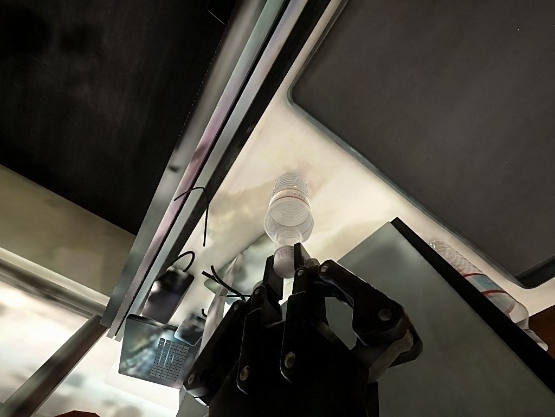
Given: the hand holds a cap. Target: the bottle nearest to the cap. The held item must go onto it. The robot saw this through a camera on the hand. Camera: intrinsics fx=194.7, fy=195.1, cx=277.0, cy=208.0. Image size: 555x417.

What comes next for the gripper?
Move the cap 3.7 mm nearer to the camera. Then push it straight on.
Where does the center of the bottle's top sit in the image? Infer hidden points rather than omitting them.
[287, 247]
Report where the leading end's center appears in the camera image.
[287, 256]
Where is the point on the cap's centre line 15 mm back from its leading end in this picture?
[287, 267]
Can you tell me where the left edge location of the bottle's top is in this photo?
[276, 246]
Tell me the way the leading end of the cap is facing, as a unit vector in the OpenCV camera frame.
[0.05, -0.43, 0.90]
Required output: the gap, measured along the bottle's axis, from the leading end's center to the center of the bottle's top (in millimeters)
10.4 mm
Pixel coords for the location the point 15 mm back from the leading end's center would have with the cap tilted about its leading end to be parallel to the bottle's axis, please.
[287, 267]
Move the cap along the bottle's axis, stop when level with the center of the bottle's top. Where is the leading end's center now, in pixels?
[287, 250]
